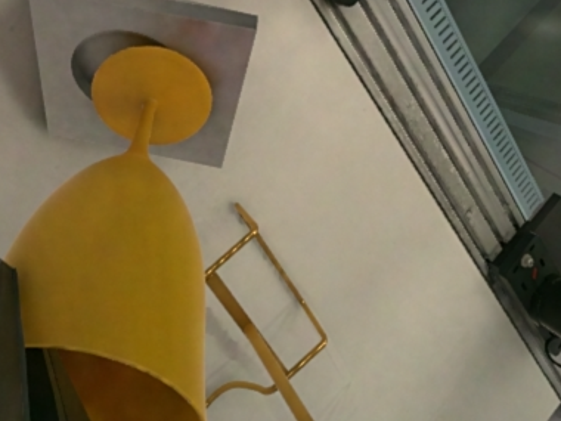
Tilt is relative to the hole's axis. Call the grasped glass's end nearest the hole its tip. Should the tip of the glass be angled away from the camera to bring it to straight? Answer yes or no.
no

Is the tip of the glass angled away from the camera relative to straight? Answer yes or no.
yes

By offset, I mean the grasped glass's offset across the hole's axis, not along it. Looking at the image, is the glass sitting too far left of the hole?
No

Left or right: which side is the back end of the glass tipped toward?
Right
